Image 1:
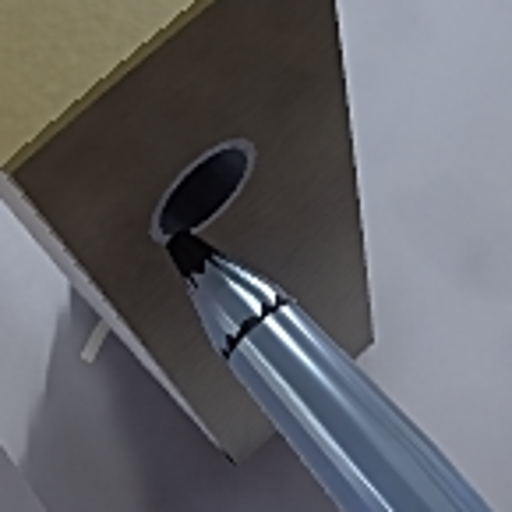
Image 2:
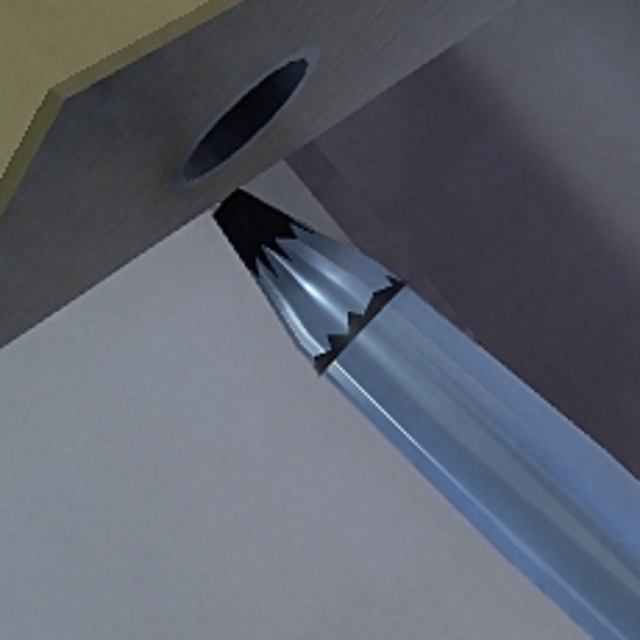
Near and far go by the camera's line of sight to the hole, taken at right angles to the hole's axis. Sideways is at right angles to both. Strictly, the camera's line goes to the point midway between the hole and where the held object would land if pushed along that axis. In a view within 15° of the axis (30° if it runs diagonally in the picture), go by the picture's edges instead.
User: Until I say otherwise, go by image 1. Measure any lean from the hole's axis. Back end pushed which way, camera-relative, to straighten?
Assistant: Toward the camera.
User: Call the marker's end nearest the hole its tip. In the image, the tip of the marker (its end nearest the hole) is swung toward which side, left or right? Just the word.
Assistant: right
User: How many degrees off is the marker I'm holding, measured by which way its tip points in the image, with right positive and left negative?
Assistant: 2°
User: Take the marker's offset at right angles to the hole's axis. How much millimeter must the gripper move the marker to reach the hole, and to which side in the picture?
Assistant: 4.2 mm to the right
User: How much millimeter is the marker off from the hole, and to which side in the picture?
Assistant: 4.2 mm to the left
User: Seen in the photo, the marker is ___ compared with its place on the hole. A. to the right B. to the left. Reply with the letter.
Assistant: B
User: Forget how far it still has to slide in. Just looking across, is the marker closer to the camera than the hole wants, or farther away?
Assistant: closer
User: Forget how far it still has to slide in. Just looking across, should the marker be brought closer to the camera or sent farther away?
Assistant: farther away
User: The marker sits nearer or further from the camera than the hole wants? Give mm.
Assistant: Nearer, 1.9 mm.
